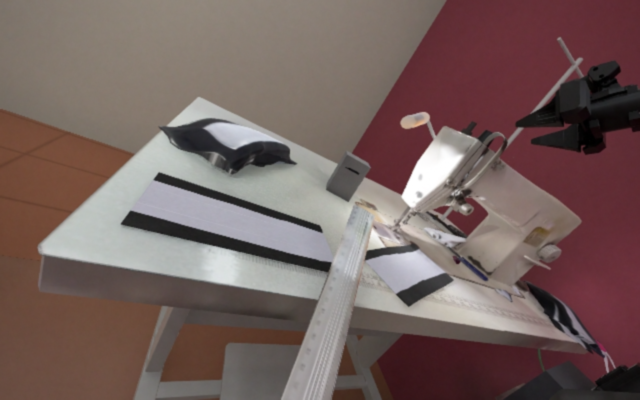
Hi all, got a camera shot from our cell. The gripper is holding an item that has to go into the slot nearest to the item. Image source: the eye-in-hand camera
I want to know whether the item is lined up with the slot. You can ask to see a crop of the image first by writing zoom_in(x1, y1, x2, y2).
zoom_in(280, 130, 430, 280)
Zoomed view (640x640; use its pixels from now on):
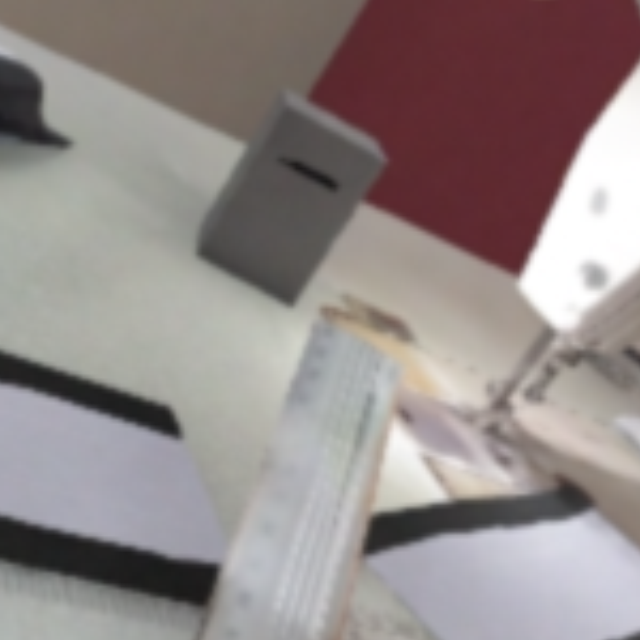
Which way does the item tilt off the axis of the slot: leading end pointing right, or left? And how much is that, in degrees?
19° right
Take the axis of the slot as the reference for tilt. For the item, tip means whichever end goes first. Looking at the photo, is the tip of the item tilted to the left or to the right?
To the right.
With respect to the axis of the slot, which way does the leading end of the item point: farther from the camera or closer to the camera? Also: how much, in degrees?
8° closer
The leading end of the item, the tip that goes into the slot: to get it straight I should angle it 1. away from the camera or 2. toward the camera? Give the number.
1
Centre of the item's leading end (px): (361, 341)
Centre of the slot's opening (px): (309, 172)
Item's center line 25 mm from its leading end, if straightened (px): (372, 380)
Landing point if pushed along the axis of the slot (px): (310, 165)
